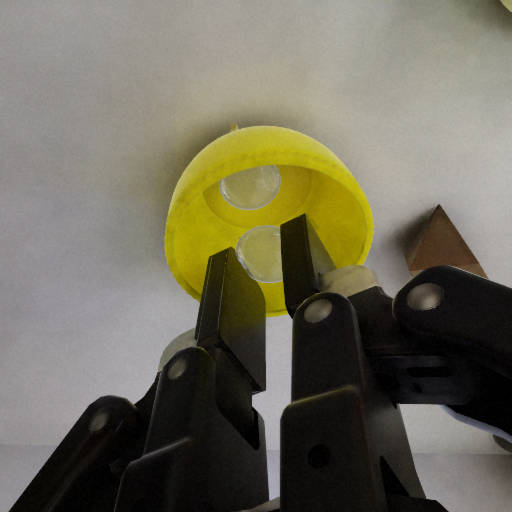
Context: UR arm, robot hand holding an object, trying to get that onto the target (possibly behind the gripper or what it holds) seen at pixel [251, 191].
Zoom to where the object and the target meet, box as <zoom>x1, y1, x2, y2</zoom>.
<zoom>160, 120, 340, 300</zoom>
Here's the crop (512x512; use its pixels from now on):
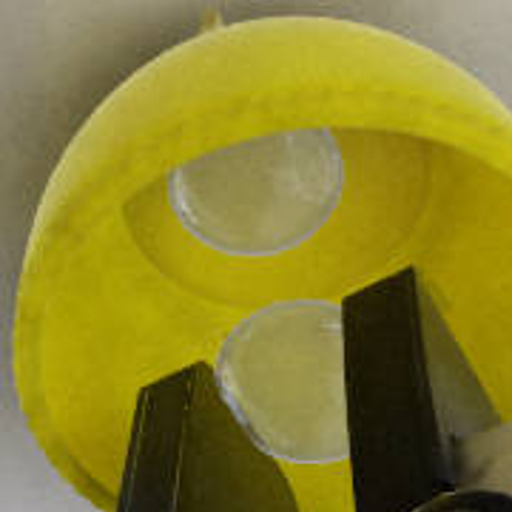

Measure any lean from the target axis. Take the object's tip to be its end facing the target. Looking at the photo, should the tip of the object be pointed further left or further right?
It should be pointed further left.

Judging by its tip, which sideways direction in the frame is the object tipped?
Right

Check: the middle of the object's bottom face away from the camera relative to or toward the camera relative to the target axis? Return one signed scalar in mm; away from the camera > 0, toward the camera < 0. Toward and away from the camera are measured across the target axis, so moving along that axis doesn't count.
+8

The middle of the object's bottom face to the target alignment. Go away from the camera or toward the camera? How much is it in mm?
8 mm toward

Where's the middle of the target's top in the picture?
[260, 203]

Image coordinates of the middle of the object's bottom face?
[306, 368]

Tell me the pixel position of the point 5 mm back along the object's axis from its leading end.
[309, 399]

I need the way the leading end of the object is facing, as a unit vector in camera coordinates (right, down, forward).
[-0.05, -0.63, 0.78]

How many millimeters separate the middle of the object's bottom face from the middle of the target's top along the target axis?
19 mm

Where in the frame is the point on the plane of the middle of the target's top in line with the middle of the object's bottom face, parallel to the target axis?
[284, 261]

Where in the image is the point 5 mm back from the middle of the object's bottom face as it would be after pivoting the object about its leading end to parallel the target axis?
[312, 400]

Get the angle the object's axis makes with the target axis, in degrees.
4
